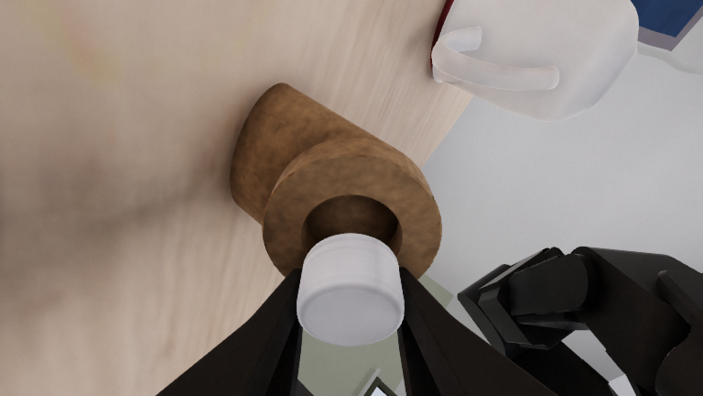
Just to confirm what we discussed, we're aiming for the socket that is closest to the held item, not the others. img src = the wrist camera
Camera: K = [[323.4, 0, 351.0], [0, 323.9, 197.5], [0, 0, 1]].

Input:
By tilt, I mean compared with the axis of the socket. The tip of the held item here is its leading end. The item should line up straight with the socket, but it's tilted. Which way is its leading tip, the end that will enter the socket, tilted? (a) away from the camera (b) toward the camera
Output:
b

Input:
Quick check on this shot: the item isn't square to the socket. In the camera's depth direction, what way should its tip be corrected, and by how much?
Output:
Away from the camera, 6°

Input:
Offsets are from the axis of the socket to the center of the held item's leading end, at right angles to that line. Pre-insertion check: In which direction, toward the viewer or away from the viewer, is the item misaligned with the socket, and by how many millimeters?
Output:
Away from the viewer, 8.9 mm
